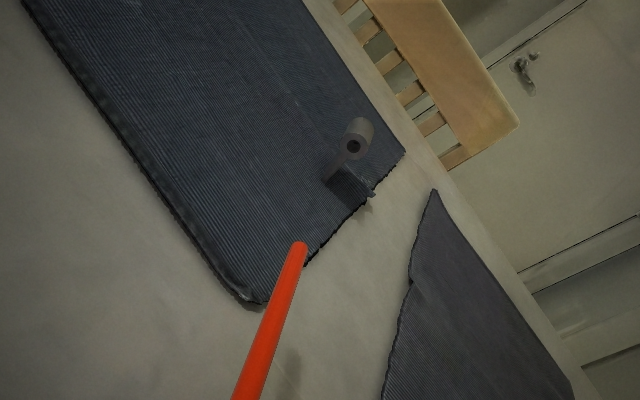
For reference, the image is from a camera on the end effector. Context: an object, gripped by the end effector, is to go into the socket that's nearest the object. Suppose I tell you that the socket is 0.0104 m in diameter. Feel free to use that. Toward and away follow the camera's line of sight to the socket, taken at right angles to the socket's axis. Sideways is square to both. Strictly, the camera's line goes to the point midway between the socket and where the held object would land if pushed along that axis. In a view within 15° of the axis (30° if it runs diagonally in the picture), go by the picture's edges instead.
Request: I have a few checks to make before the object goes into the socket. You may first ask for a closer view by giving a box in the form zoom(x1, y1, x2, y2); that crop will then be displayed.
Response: zoom(230, 80, 480, 330)
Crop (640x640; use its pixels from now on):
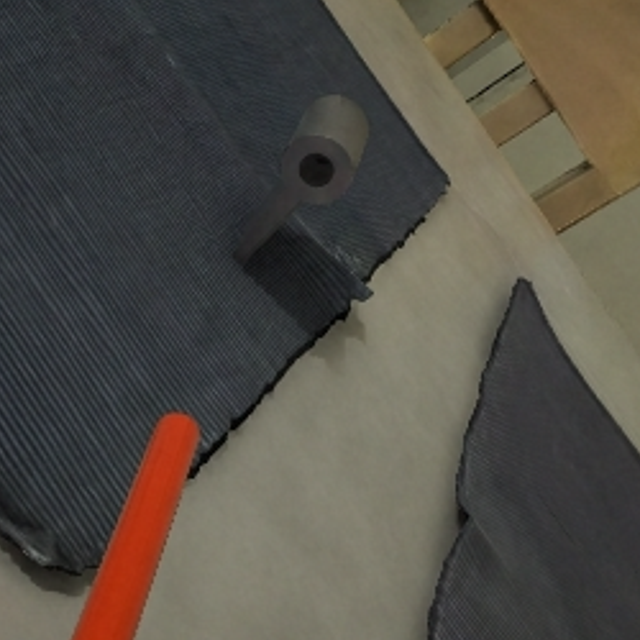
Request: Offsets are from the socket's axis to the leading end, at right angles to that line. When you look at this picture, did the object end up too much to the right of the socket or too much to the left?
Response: left
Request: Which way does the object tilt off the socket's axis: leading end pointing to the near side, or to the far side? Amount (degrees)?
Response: 3.0 degrees to the far side
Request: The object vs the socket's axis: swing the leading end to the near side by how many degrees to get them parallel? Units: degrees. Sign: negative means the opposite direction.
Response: 3.0
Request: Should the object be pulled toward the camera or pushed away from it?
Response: pushed
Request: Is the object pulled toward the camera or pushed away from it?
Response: pulled
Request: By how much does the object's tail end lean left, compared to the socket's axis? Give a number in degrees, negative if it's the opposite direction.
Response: -2.9
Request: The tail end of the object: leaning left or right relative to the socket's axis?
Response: right
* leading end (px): (177, 431)
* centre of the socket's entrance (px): (316, 170)
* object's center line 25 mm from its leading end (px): (150, 507)
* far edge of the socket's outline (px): (309, 185)
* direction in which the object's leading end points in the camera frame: [0.14, -0.40, 0.90]
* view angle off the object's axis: 31.0 degrees
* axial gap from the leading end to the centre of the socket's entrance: 164 mm
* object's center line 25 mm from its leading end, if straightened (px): (140, 510)
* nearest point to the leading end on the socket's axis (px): (181, 474)
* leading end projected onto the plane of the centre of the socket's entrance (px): (315, 140)
